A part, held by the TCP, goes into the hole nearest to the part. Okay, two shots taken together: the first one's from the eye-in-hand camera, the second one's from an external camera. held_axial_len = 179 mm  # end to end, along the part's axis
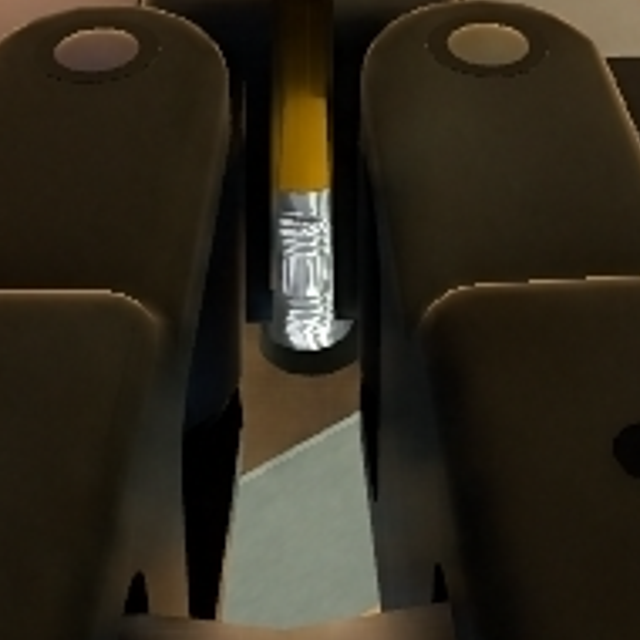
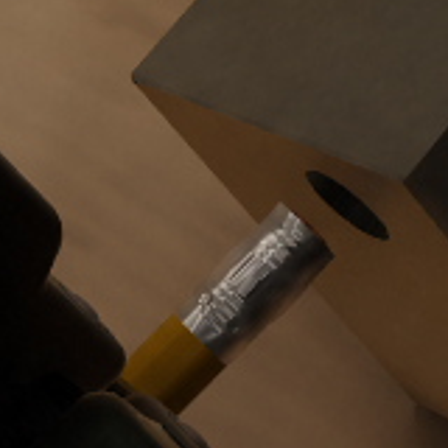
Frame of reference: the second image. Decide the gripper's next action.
Tilt the part's tail end 5.1 deg to the right and 11.6 deg toward the viewer, pivoting on its leading end. Shift the part 1 mm to the right and 4 mm away from the viewer. Then push it straight in.

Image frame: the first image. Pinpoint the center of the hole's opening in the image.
[318, 328]

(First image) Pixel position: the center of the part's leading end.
[305, 324]

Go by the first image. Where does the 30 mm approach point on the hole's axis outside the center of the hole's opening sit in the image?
[247, 58]

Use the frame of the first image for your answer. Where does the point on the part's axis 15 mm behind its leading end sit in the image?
[303, 172]

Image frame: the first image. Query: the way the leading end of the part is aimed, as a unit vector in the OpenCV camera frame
[-0.03, 0.87, 0.49]

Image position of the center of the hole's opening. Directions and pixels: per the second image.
[346, 205]

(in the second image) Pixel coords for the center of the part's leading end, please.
[311, 225]

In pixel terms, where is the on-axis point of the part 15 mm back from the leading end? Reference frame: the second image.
[204, 334]

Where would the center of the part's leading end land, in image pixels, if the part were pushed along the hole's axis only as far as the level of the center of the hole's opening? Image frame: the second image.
[341, 189]

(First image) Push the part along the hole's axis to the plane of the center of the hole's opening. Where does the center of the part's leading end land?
[316, 362]
